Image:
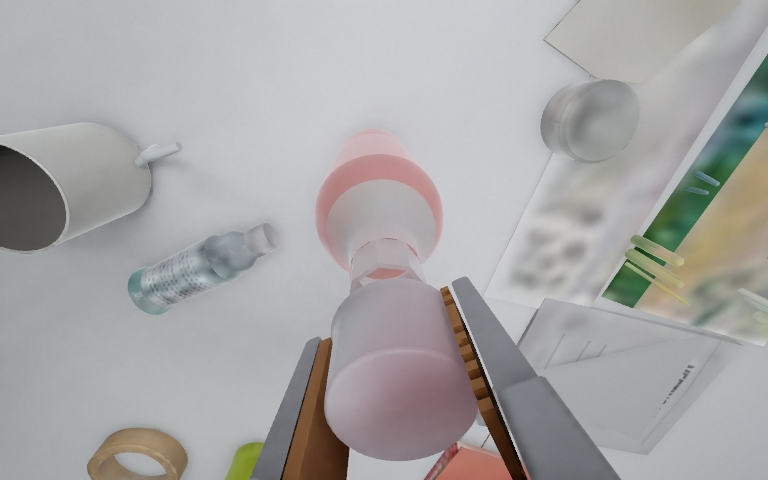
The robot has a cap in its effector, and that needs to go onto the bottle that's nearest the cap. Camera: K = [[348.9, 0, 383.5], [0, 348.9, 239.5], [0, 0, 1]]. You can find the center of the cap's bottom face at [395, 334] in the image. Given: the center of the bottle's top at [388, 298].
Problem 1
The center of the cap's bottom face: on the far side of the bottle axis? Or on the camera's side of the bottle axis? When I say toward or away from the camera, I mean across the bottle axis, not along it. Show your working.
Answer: Leading end at [395, 334], bottle at [388, 298]
Gap along the axis ≈ 19.0 mm
Pushed straight on, it lands at [390, 293]
Its miss has a component of 5.4 px towards the camera
Scale that way ≈ 2.89 px/mm
Offset = 5.4 / 2.89 = 1.9 mm
=> Camera's side
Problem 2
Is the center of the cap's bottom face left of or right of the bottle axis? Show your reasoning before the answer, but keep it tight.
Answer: Leading end at [395, 334], bottle at [388, 298]
Gap along the axis ≈ 19.0 mm
Pushed straight on, it lands at [390, 293]
Its miss has a component of 2.9 px right
Scale that way ≈ 3.37 px/mm
Offset = 2.9 / 3.37 = 0.9 mm
=> Right
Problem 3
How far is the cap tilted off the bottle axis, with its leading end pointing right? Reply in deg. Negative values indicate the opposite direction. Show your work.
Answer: Leading end at [395, 334]
20 mm back along its center line: [402, 401]
If it were straight, that would be at [403, 400]
The difference has a component of 1.1 px left
At about 5.19 px/mm, that's 1.1 / 5.19 = 0.2 mm
Its tail end leans asin(0.2 / 20) = 1° that way, so its leading end points right
=> 1
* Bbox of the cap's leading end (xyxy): [330, 278, 459, 382]
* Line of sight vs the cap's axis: 39°
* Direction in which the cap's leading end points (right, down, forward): [-0.03, -0.40, 0.92]
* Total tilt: 1°
